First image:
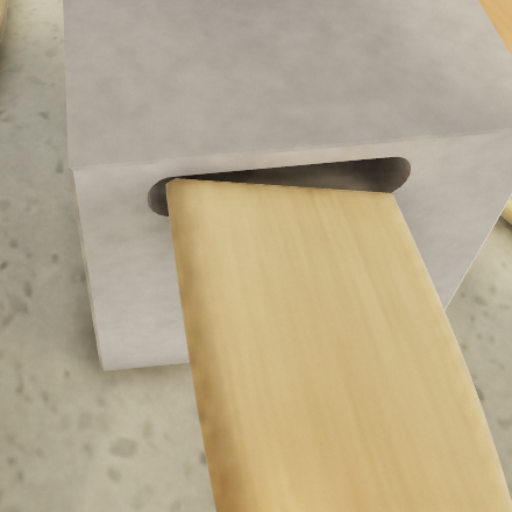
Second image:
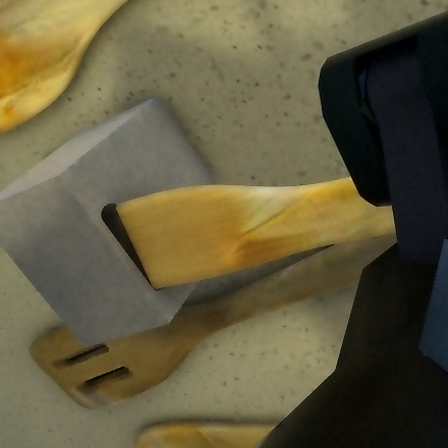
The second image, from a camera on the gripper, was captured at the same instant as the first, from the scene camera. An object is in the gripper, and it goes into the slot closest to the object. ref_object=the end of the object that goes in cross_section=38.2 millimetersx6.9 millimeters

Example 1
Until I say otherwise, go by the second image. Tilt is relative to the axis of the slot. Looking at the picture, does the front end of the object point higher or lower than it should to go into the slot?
higher

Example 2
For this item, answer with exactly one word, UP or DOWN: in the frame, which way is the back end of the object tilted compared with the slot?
DOWN

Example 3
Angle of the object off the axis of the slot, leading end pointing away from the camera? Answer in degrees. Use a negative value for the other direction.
8

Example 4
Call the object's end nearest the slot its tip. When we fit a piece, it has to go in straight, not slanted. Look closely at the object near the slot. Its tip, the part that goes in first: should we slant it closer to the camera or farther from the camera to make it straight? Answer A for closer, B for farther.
A

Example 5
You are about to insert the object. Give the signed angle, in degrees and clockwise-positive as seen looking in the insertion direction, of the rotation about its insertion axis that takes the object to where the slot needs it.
-13°

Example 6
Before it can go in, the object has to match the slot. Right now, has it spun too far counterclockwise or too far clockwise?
clockwise

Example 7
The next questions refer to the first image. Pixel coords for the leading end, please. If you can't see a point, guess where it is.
[281, 191]

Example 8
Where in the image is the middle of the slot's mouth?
[278, 187]

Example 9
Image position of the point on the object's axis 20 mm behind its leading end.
[315, 297]

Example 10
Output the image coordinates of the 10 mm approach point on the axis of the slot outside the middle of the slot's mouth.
[293, 242]

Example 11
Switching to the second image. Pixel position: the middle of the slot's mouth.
[136, 247]

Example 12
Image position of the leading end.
[137, 246]

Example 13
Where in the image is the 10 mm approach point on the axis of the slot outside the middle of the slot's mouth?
[154, 241]

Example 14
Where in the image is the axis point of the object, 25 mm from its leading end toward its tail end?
[178, 235]

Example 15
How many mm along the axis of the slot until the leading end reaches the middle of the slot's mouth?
0.7 mm

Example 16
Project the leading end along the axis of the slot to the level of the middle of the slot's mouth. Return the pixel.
[135, 247]

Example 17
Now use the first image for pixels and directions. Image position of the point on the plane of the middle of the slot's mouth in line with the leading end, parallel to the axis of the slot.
[280, 187]
